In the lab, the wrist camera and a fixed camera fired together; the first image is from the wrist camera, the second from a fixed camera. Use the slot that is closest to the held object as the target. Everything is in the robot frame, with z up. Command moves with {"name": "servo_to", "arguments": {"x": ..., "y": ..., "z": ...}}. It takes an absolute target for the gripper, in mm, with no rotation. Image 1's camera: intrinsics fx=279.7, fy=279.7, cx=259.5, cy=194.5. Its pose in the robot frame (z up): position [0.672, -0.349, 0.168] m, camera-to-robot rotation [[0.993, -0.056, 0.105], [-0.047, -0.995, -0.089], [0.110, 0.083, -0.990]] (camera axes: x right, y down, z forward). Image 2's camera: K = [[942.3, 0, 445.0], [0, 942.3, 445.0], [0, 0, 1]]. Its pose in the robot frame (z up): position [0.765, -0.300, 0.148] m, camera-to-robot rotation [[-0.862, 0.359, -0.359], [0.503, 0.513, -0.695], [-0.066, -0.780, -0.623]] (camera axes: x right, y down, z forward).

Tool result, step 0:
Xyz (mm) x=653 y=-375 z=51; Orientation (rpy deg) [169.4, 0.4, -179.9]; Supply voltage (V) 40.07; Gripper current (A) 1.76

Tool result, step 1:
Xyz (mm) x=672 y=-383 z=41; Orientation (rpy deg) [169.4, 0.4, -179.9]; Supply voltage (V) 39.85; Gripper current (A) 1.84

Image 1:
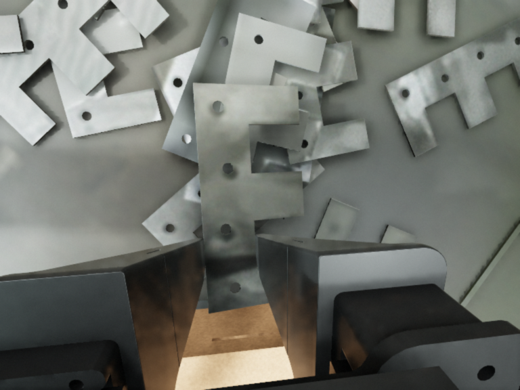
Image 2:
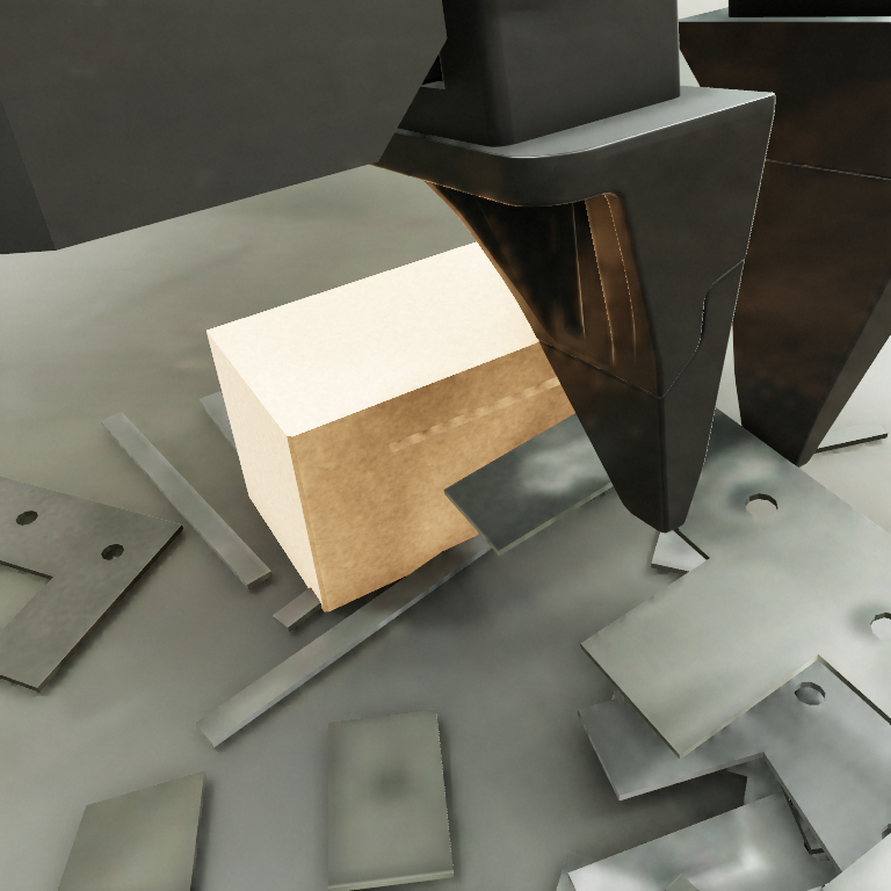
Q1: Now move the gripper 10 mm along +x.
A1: {"name": "servo_to", "arguments": {"x": 682, "y": -383, "z": 41}}
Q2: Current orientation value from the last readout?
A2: [169.4, 0.4, -179.9]
